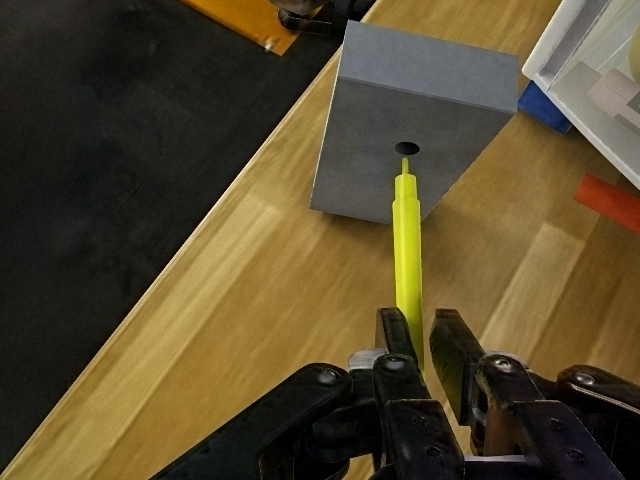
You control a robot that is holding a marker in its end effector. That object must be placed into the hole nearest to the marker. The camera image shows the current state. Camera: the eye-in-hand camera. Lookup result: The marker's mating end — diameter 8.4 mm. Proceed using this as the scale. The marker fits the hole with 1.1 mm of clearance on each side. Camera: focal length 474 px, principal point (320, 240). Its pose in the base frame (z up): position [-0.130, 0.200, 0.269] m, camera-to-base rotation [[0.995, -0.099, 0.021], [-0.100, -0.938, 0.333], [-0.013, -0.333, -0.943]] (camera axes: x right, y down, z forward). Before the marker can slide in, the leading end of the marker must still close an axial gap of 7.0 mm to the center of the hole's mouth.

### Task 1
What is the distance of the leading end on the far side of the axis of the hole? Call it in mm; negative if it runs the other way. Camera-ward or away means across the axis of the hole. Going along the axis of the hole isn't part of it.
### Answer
-4.1
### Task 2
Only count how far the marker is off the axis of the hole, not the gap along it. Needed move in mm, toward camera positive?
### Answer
-4.1 mm
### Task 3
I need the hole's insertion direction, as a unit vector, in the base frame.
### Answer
[0.26, 0.97, 0.00]
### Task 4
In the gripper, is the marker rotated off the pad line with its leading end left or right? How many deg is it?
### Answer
1 degree right
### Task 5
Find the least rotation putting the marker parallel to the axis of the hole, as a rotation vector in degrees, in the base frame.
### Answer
[0, 0, -8]
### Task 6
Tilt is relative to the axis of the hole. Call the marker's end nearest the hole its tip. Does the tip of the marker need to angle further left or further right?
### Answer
Further right
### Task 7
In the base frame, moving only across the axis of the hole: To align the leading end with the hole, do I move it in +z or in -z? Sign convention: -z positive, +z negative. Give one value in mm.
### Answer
4.0
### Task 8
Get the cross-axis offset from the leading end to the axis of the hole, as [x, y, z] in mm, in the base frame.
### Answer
[0.8, -0.2, -4.0]
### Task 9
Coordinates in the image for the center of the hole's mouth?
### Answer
(407, 148)
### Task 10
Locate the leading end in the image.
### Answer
(404, 157)
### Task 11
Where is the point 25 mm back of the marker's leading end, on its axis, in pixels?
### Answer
(406, 213)
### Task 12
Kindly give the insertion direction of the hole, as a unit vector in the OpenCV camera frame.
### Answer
[0.16, -0.93, 0.33]
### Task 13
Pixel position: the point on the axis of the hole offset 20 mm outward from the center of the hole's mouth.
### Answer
(402, 190)
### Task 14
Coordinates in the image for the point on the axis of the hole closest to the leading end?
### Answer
(405, 163)
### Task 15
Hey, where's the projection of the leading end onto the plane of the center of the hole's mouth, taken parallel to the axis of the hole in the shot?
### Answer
(406, 143)
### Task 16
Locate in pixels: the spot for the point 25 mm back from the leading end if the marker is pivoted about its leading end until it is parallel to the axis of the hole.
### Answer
(398, 212)
